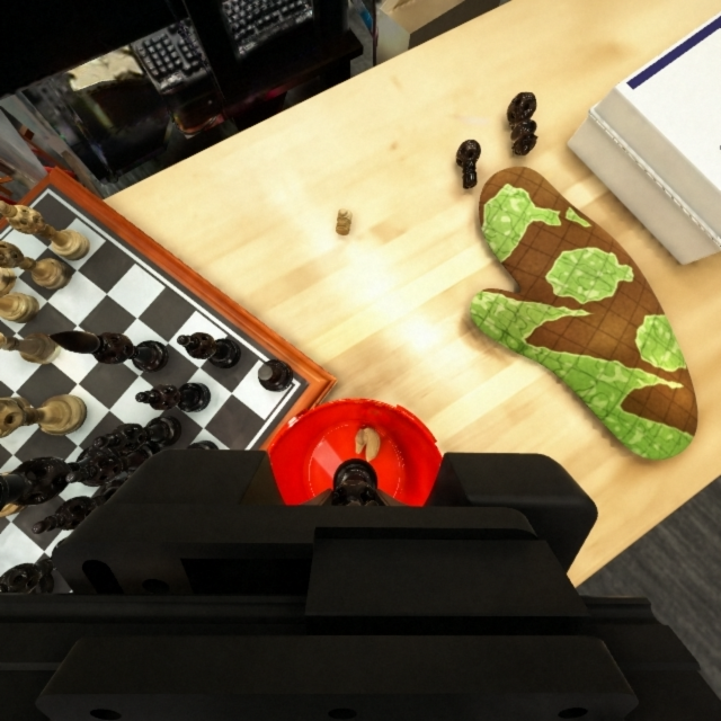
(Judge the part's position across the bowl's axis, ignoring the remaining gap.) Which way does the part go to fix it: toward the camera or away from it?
Away from the camera, 12.6 mm.

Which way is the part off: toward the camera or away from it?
Toward the camera, 12.6 mm.
